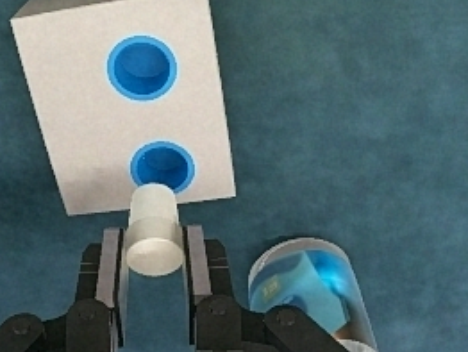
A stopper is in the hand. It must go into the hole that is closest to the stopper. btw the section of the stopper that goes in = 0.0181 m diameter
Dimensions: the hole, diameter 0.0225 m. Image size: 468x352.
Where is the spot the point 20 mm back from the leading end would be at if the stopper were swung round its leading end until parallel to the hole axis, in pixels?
[150, 230]
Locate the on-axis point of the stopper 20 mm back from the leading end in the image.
[154, 237]
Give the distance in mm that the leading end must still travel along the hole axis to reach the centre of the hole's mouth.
31 mm
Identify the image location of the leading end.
[153, 197]
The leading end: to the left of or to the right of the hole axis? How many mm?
3 mm left
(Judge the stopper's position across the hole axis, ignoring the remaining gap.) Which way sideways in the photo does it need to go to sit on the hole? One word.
right
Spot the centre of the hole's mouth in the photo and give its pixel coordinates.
[162, 169]
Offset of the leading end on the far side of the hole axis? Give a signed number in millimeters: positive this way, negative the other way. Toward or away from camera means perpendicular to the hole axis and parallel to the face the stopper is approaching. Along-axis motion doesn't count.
-6
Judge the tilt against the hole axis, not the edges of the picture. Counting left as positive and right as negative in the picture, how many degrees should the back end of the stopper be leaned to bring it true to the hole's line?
5°
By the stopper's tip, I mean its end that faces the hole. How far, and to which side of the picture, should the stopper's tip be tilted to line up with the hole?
5° to the right
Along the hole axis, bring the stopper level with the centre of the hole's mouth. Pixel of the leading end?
[157, 156]
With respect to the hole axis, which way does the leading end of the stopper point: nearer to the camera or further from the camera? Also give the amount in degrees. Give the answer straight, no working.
10° nearer
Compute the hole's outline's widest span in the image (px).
52
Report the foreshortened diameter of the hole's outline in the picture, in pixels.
44
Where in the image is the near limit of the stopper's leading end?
[155, 182]
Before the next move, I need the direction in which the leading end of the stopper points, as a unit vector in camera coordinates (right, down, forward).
[-0.03, -0.58, 0.81]
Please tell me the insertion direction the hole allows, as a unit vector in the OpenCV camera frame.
[0.04, -0.43, 0.90]
